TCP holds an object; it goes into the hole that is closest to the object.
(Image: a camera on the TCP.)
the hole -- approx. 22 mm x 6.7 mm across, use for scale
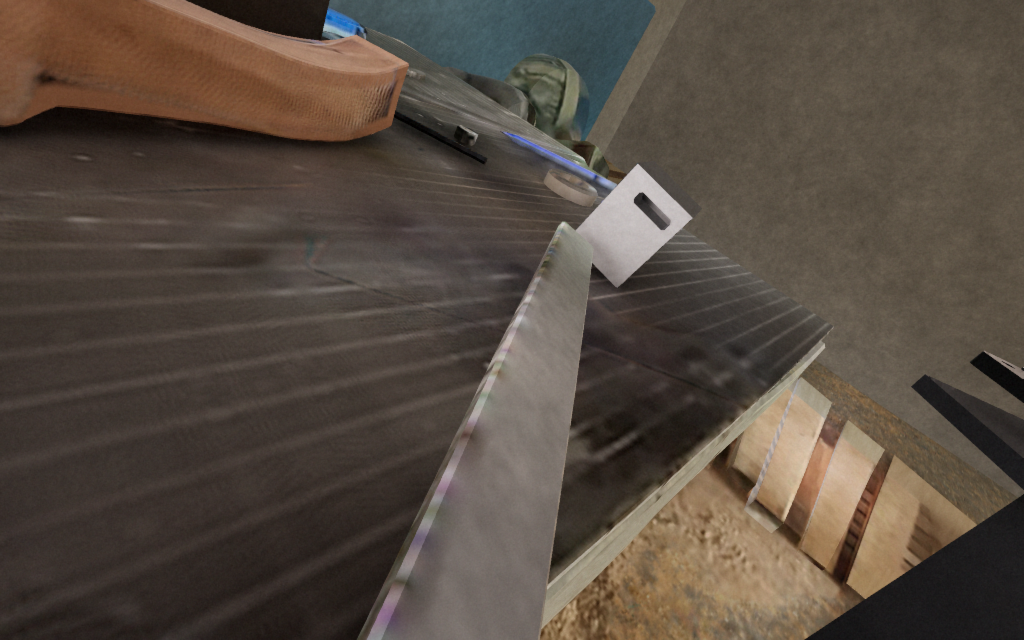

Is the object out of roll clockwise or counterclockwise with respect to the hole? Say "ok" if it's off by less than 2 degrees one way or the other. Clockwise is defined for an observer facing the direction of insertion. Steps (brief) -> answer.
Across its leading end, its midline runs from [561, 223] to [591, 251]
Matched to the hole, that would run from [560, 223] to [591, 251]
So it's rolled about 1° clockwise
So: ok
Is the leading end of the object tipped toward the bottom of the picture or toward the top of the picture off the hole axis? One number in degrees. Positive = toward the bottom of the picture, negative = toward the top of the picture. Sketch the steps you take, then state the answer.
Leading end at [576, 237]
50 mm back along its center line: [567, 267]
If it were straight, that would be at [537, 256]
The difference has a component of 9.3 px toward the bottom of the picture
At about 2.47 px/mm, that's 9.3 / 2.47 = 3.8 mm
Its back end leans asin(3.8 / 50) = 4° that way, so its leading end points toward the top of the picture
So: -4
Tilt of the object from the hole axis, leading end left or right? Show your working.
Leading end at [576, 237]
50 mm back along its center line: [567, 267]
If it were straight, that would be at [537, 256]
The difference has a component of 29.5 px right
At about 2.36 px/mm, that's 29.5 / 2.36 = 12.5 mm
Its back end leans asin(12.5 / 50) = 14° that way, so its leading end points left
So: left
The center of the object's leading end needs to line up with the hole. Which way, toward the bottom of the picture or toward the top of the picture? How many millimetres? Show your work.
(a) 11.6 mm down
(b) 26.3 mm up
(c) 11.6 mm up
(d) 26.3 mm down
Leading end at [576, 237], hole at [651, 211]
Gap along the axis ≈ 24.1 mm
Pushed straight in, it lands at [590, 230]
Its miss has a component of 22.8 px toward the bottom of the picture
Scale that way ≈ 1.97 px/mm
Offset = 22.8 / 1.97 = 11.6 mm
So: c
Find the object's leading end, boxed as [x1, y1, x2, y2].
[559, 222, 593, 253]
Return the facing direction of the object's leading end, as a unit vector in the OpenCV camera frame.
[0.18, -0.39, 0.90]
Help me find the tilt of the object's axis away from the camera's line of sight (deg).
14 degrees
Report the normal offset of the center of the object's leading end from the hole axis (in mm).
33.0 mm
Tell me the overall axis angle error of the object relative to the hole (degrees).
15 degrees
